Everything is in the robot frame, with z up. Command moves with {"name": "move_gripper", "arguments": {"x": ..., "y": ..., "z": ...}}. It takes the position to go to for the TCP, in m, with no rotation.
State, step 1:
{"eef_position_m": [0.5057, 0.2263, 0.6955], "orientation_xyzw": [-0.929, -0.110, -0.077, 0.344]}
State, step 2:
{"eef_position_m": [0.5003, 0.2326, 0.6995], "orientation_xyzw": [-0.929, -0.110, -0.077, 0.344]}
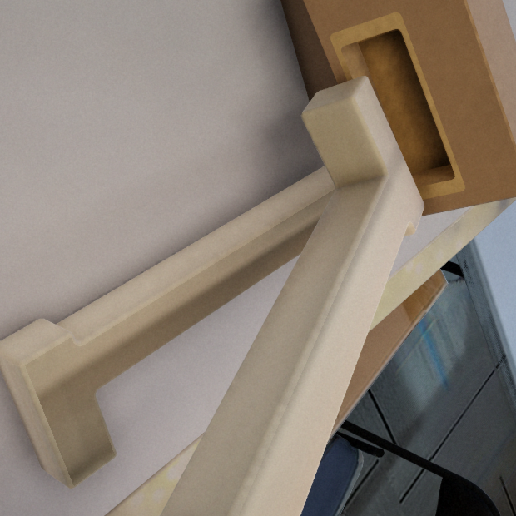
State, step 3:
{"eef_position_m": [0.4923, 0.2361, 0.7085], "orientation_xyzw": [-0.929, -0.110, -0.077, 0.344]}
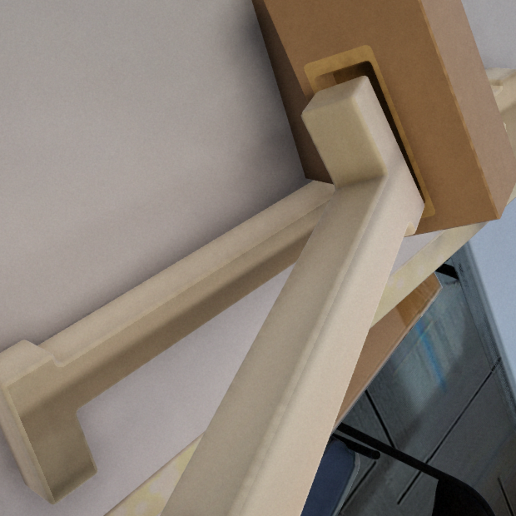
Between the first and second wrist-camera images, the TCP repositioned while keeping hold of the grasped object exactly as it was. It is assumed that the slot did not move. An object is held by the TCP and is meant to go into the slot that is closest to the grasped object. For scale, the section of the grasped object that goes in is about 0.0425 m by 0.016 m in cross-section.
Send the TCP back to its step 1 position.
{"name": "move_gripper", "arguments": {"x": 0.5057, "y": 0.2263, "z": 0.6955}}
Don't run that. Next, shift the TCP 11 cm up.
{"name": "move_gripper", "arguments": {"x": 0.4923, "y": 0.2361, "z": 0.8185}}
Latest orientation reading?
[-0.929, -0.110, -0.077, 0.344]
